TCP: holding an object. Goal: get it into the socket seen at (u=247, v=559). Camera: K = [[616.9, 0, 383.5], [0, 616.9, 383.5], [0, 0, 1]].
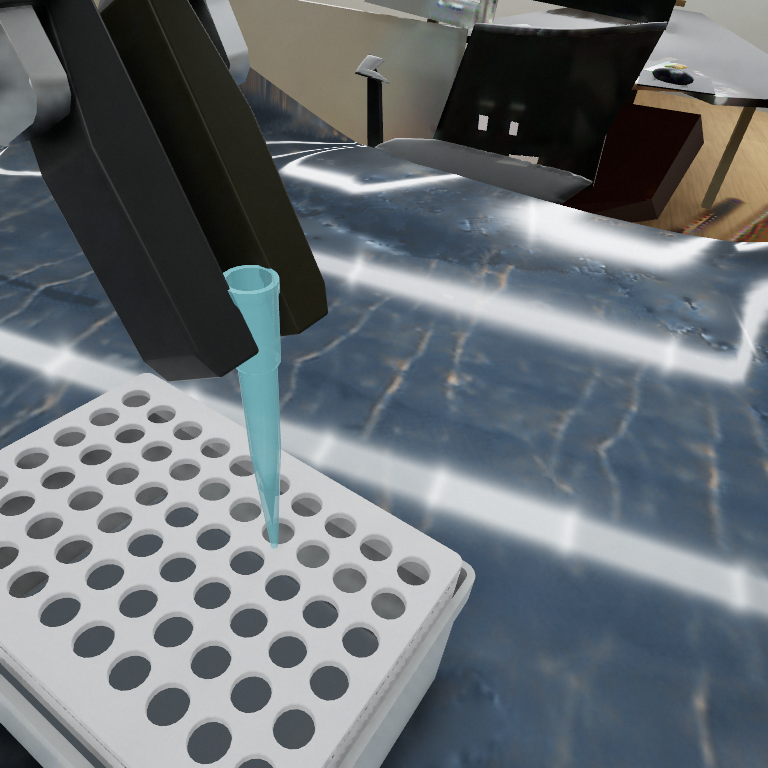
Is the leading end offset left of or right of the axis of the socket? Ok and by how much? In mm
6.1 mm right

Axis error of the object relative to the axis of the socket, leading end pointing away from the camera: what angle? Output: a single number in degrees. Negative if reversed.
1

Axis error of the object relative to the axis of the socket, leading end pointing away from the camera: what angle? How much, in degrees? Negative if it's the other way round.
1

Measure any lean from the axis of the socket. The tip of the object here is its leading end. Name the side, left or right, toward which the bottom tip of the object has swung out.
right

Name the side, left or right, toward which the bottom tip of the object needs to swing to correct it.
left

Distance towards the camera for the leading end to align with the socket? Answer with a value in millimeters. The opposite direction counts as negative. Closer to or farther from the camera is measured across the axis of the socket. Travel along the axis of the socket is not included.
2.3

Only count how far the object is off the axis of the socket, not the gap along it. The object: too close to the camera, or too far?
Too far

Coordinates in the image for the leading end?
[274, 545]

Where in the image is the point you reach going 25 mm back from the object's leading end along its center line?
[267, 470]

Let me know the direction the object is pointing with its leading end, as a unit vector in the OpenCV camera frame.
[-0.06, 0.77, 0.63]

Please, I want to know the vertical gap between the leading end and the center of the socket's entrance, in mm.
1.5

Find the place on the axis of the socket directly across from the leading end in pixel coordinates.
[246, 555]
